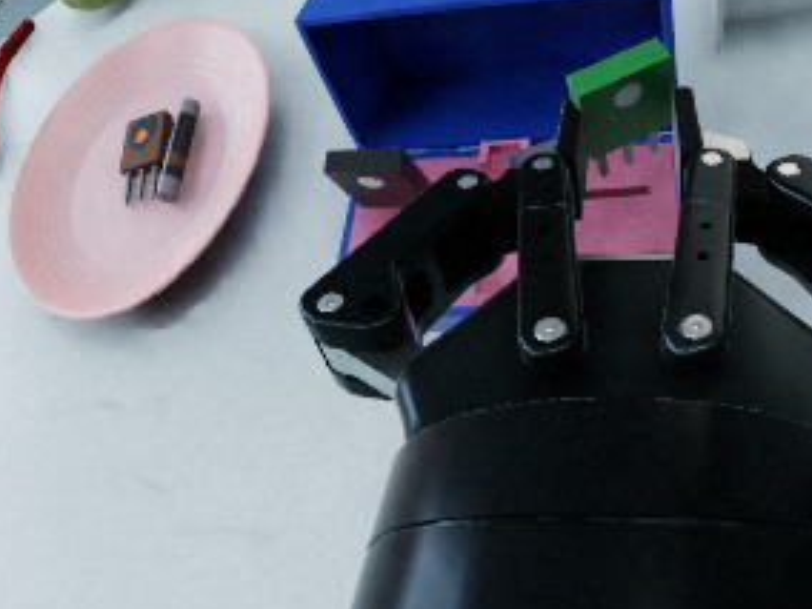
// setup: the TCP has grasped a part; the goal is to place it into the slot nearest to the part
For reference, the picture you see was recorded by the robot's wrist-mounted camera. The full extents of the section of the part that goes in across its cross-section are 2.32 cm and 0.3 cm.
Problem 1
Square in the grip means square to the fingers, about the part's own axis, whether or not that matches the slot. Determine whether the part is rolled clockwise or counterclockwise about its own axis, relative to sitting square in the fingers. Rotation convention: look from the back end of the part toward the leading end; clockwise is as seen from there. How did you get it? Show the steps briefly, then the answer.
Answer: Across its leading end, its midline runs from [602, 177] to [656, 151]
Square in the fingers, that would run from [599, 166] to [660, 163]
So it's rolled about 27° counterclockwise
=> counterclockwise
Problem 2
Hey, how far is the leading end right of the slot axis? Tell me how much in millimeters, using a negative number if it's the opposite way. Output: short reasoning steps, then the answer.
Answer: Leading end at [629, 164], slot at [616, 192]
Gap along the axis ≈ 16.5 mm
Pushed straight in, it lands at [633, 187]
Its miss has a component of 17.0 px right
Scale that way ≈ 2.67 px/mm
Offset = 17.0 / 2.67 = 6.4 mm
=> 6.4
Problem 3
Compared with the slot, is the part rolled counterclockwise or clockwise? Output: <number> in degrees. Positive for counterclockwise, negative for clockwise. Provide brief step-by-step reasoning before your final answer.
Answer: Across its leading end, its midline runs from [602, 177] to [656, 151]
Matched to the slot, that would run from [599, 166] to [660, 162]
So it's rolled about 25° counterclockwise
=> 25
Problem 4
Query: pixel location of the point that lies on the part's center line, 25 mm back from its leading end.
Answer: [625, 124]
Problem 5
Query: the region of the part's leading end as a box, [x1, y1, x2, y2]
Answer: [600, 150, 657, 179]
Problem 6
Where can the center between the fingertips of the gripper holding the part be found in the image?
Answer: [629, 114]
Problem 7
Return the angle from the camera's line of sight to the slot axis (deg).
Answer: 29°
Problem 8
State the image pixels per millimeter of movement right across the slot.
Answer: 2.7
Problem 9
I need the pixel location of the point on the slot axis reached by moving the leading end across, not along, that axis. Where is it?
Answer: [612, 170]
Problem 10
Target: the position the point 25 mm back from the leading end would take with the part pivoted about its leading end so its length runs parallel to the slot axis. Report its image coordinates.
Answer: [623, 125]
